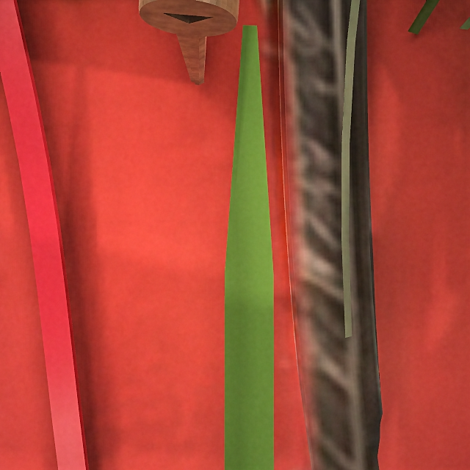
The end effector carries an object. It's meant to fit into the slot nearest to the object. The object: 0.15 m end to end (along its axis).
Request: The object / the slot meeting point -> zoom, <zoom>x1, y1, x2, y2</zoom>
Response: <zoom>90, 0, 360, 270</zoom>
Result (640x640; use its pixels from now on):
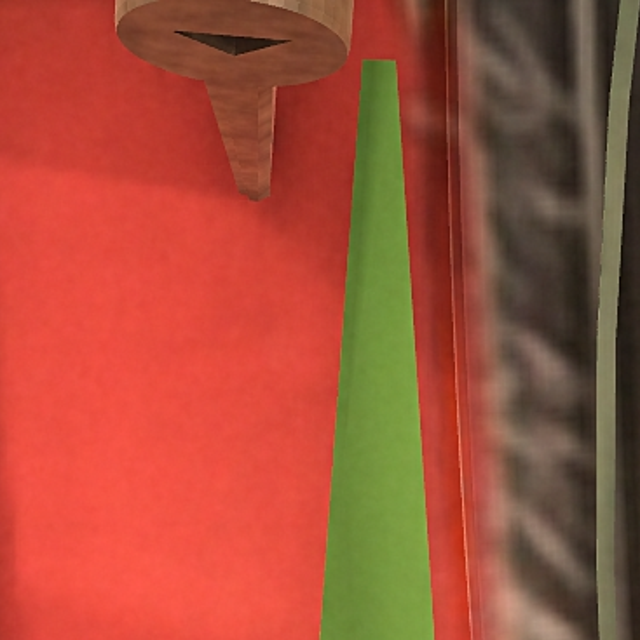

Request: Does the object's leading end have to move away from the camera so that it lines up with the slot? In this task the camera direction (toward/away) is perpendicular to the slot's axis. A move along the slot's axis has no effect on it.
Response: Yes

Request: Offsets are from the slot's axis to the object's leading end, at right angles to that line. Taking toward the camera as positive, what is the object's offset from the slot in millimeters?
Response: 2.3 mm

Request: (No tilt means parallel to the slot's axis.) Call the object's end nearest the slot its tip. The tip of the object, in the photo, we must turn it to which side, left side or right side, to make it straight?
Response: right

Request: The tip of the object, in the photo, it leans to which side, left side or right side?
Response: left

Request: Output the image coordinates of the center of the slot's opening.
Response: (233, 46)

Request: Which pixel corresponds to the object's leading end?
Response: (378, 61)

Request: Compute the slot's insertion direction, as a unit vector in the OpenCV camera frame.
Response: [0.07, -1.00, -0.05]

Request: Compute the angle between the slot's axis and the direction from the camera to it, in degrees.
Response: 70

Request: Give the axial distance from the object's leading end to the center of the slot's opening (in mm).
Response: 1.0

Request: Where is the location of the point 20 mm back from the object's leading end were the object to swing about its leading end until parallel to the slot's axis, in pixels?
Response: (357, 377)

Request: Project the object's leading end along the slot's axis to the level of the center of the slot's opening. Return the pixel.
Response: (379, 45)
